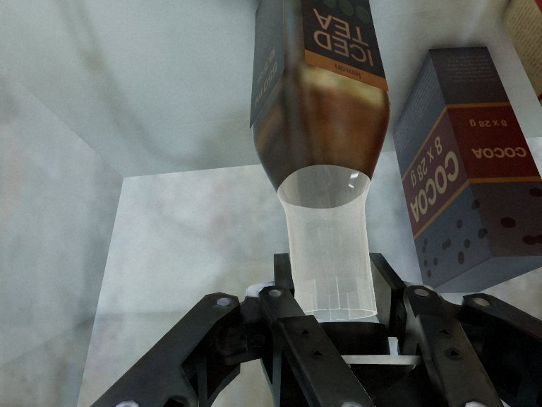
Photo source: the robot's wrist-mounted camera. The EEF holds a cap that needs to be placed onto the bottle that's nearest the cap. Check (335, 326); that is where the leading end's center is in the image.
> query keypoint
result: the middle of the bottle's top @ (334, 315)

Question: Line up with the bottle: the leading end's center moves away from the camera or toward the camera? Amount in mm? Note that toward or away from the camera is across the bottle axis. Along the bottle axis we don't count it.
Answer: Unclear from this view: probably between 8 mm toward and 6 mm away. A closer look or another angle would help.
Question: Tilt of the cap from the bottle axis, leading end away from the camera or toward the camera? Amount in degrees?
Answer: 0.3 degrees toward
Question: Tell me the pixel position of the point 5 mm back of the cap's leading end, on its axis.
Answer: (337, 339)
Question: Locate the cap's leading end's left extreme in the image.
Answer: (287, 328)
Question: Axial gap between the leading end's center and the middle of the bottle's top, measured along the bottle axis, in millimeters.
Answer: 5 mm
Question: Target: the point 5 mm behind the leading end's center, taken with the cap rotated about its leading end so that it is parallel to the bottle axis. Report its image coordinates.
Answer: (337, 339)
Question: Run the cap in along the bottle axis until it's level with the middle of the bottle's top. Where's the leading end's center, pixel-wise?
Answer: (335, 315)
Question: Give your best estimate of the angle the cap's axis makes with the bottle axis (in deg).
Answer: 0.5
